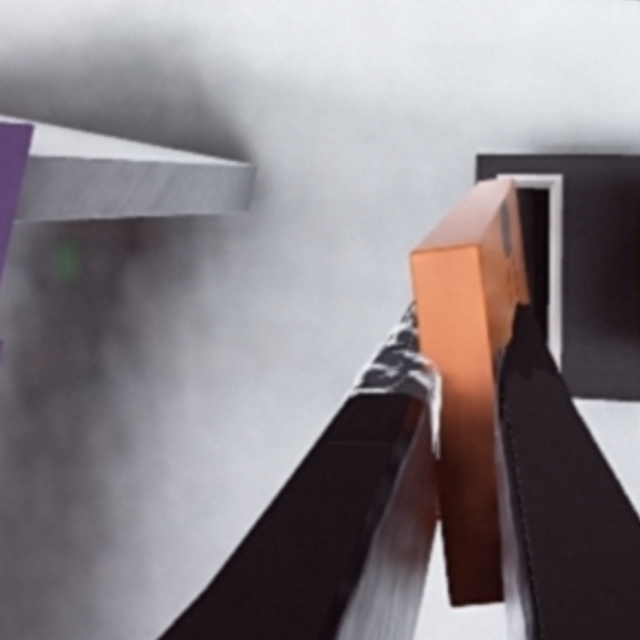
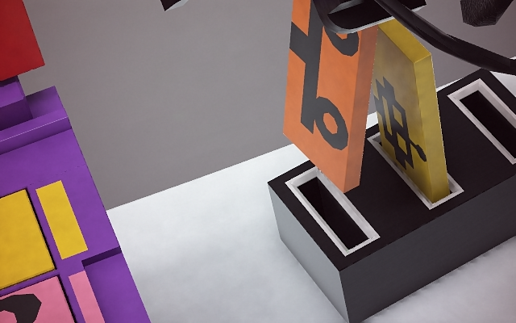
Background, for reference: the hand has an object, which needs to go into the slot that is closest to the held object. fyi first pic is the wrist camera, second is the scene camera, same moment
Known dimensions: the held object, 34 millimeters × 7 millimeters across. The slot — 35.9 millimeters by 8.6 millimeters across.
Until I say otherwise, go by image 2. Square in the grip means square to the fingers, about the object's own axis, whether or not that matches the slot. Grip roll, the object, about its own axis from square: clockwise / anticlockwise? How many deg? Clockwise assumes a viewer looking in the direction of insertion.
anticlockwise, 8°
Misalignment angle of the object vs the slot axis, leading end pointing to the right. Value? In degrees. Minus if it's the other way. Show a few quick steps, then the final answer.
Leading end at [320, 159]
50 mm back along its center line: [331, 50]
If it were straight, that would be at [299, 54]
The difference has a component of 31.9 px to the right
At about 3.14 px/mm, that's 31.9 / 3.14 = 10.2 mm
Its tail end leans asin(10.2 / 50) = 12° that way, so its leading end points to the left
So: -12
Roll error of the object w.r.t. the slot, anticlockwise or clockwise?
anticlockwise
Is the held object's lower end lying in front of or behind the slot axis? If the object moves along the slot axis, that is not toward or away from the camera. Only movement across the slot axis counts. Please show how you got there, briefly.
Image 2: leading end at [320, 159], slot at [331, 209]
Image 1: leading end at [506, 269], slot at [528, 273]
Let g be the gap along the axis, d the offset away from image 2's camera, and s the offset to the right in image 2
s ≈ -0.3 mm
In image 2 it looks 17.3 mm out along the axis: 0.66 g + 0.75 d = 17.3
In image 1 it looks 3.6 mm out along the axis: 0.22 g - 0.68 d - 0.7 s = 3.6
Solving: g = 23.3 mm, d = 2.6 mm
So: behind
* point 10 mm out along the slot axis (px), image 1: [518, 277]
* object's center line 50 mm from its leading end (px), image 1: [490, 328]
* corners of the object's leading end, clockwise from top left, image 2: [282, 133], [298, 125], [359, 185], [343, 194]
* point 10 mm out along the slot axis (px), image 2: [327, 190]
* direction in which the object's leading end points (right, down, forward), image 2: [-0.04, 0.69, 0.72]
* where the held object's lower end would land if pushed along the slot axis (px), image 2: [329, 203]
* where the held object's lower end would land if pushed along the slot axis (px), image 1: [532, 260]
